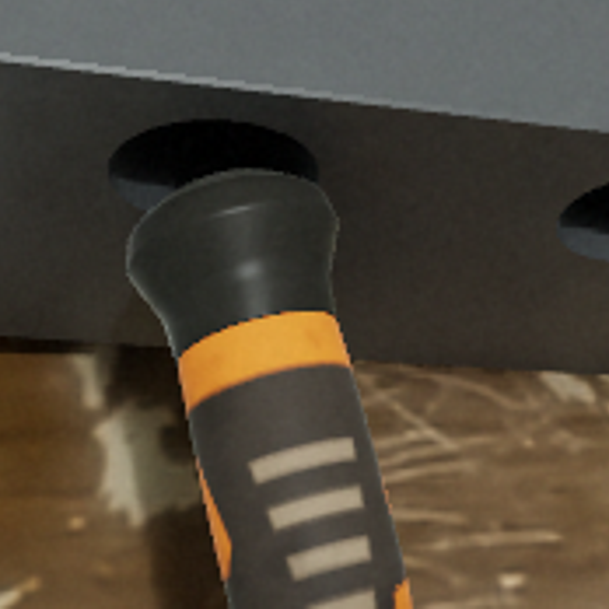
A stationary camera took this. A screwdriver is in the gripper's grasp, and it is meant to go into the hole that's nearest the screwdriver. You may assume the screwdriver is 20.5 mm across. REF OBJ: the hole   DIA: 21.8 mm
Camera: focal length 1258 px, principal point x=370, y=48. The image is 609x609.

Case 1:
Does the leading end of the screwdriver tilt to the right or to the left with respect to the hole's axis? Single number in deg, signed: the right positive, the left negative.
-14
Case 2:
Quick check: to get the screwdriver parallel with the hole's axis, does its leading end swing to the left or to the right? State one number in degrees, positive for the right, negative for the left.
14
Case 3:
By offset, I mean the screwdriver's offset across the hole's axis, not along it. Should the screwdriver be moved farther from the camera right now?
Yes
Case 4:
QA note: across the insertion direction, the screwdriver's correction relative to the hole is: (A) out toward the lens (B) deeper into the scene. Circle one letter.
B
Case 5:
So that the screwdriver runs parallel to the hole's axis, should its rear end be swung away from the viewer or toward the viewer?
Toward
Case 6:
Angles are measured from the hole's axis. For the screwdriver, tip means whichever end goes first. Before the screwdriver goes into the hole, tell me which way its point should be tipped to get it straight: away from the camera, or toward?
Away
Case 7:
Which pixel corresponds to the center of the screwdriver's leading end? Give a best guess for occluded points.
x=219, y=186
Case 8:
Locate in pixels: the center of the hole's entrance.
x=214, y=175
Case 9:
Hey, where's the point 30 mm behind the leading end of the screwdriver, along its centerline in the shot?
x=295, y=493
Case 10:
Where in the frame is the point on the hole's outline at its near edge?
x=216, y=119
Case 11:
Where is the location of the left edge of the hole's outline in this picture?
x=107, y=173
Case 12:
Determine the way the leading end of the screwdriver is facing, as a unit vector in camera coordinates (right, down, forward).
[-0.28, -0.84, 0.46]
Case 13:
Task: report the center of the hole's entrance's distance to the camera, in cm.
13.2 cm
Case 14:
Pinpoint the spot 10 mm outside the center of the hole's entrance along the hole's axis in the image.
x=211, y=264
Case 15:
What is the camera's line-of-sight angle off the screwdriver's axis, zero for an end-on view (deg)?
67°
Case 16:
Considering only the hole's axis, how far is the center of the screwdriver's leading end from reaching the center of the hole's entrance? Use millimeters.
4.1 mm
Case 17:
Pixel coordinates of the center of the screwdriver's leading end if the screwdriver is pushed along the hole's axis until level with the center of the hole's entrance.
x=220, y=150
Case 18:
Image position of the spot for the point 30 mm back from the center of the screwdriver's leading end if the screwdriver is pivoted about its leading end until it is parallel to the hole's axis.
x=209, y=498
